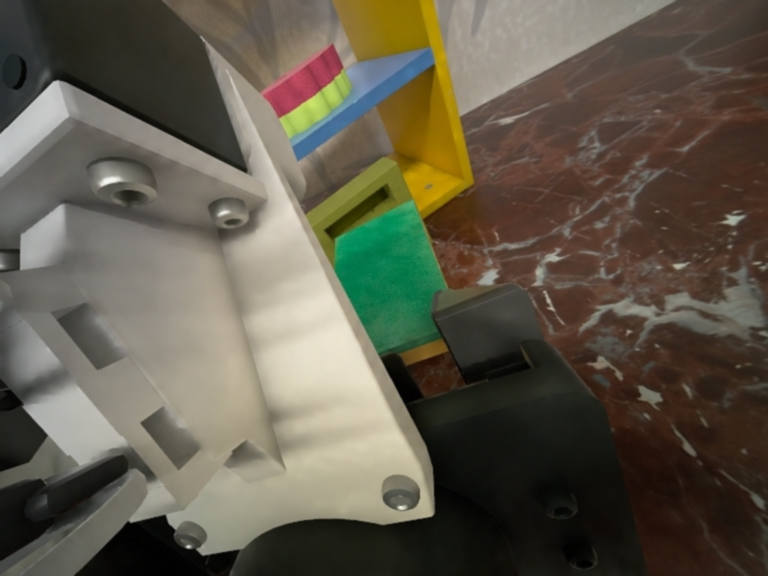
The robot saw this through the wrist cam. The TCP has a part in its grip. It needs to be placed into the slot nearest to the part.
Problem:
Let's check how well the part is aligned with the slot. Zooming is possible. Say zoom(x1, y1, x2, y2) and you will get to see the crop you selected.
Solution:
zoom(210, 100, 550, 440)
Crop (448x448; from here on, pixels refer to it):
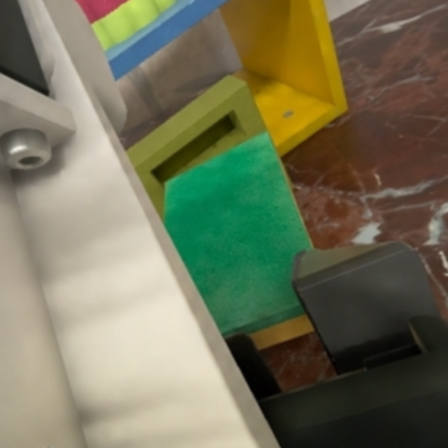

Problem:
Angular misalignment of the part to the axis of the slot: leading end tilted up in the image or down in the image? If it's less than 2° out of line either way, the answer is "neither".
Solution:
up
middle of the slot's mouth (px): [199, 153]
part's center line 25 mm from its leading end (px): [226, 194]
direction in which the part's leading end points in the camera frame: [-0.11, -0.71, 0.70]
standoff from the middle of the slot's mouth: 33.1 mm
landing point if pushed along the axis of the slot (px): [203, 151]
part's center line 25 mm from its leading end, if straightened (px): [239, 187]
